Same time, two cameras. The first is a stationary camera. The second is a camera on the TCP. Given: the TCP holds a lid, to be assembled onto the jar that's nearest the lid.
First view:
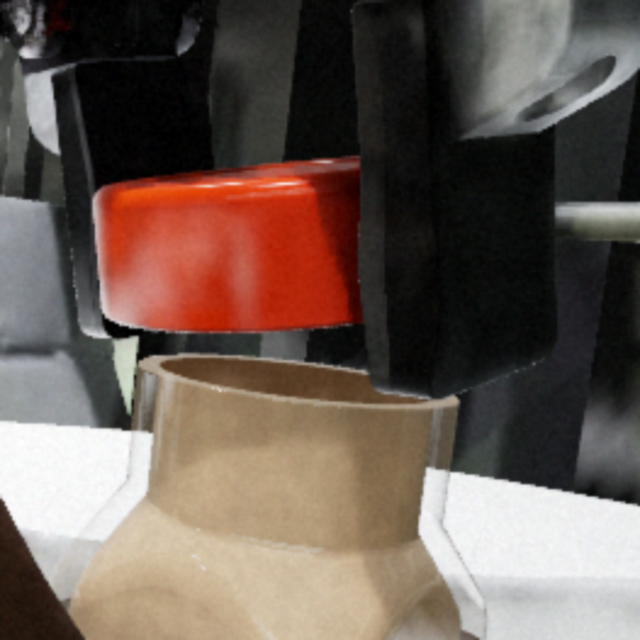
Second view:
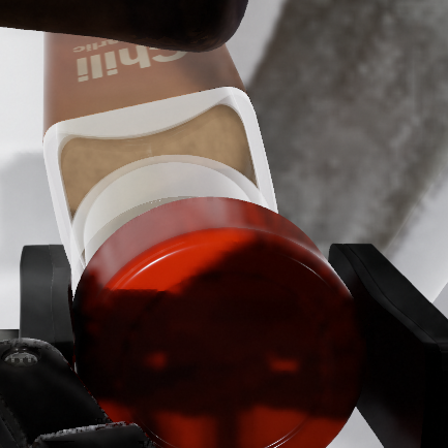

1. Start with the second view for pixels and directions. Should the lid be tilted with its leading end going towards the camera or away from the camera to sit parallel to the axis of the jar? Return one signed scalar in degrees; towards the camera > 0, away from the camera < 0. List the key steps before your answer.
Leading end at [203, 320]
10 mm back along its center line: [216, 351]
If it were straight, that would be at [213, 362]
The difference has a component of 9.6 px towards the camera
At about 5.08 px/mm, that's 9.6 / 5.08 = 1.9 mm
Its tail end leans asin(1.9 / 10) = 11° that way, so its leading end points away from the camera
=> 11
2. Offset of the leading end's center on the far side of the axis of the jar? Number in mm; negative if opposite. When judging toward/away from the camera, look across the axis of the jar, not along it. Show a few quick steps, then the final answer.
The second view: leading end at [203, 320], jar at [181, 288]
The first view: leading end at [283, 295], jar at [293, 376]
Let g be the gap along the axis, d the offset away from the second view's camera, and s the offset to the right in the second view
s ≈ 2.5 mm
In the second view it looks 5.6 mm out along the axis: 0.61 g + 0.79 d - 0.01 s = 5.6
In the first view it looks 9.6 mm out along the axis: 0.99 g + 0.11 d + 0.07 s = 9.6
Solving: g = 9.5 mm, d = -0.3 mm
=> -0.3
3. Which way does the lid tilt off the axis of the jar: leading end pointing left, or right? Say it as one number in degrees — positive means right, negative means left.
-5
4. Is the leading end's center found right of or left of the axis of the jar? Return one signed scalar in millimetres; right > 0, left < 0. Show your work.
Leading end at [203, 320], jar at [181, 288]
Gap along the axis ≈ 9.6 mm
Pushed straight on, it lands at [195, 285]
Its miss has a component of 14.5 px right
Scale that way ≈ 5.75 px/mm
Offset = 14.5 / 5.75 = 2.5 mm
=> 2.5
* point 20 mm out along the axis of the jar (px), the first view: [312, 211]
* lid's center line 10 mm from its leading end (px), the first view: [277, 213]
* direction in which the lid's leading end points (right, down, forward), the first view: [0.10, 0.98, 0.19]
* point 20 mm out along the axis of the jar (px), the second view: [197, 368]
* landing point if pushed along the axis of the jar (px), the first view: [274, 373]
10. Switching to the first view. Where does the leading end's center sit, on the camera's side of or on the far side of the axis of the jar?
far side
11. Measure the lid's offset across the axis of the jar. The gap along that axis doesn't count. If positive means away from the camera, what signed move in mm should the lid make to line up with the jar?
-1.1 mm
